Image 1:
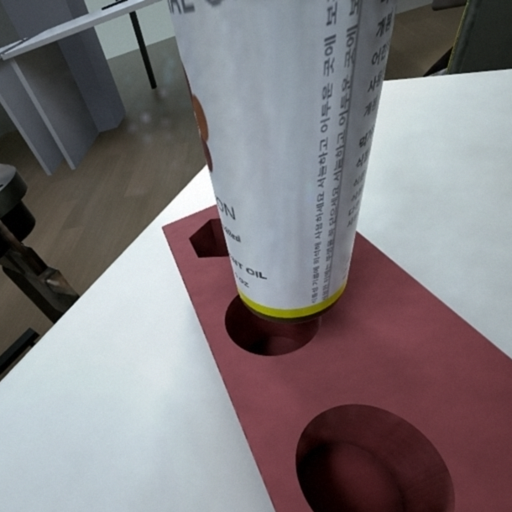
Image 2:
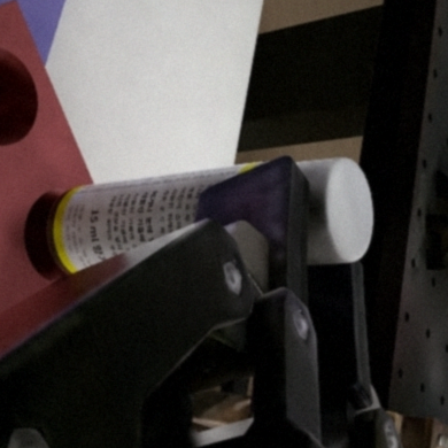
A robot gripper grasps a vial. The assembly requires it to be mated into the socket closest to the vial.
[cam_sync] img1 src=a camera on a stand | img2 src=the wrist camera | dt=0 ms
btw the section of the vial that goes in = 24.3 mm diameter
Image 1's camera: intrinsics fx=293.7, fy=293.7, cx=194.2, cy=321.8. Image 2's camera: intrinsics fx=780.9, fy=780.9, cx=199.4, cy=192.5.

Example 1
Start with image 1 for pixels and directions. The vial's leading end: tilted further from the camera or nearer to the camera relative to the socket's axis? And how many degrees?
0°

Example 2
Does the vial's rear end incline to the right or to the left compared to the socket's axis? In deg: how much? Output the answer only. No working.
0°

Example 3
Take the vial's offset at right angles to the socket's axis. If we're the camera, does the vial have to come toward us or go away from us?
away from us

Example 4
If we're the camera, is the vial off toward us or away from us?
toward us
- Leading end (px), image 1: (289, 286)
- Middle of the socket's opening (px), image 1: (270, 315)
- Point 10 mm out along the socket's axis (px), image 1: (268, 291)
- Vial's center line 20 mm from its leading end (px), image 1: (287, 214)
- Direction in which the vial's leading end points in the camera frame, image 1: [0.26, 0.58, 0.77]
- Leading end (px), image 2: (78, 232)
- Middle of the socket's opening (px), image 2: (61, 235)
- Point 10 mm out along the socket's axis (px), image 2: (87, 233)
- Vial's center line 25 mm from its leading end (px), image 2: (151, 227)
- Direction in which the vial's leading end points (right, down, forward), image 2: [-0.79, 0.08, 0.60]
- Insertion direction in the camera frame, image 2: [-0.79, 0.08, 0.61]
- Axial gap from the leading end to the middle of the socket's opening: 12.0 mm
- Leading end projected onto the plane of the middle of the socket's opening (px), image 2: (47, 234)
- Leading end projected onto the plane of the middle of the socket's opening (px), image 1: (289, 316)
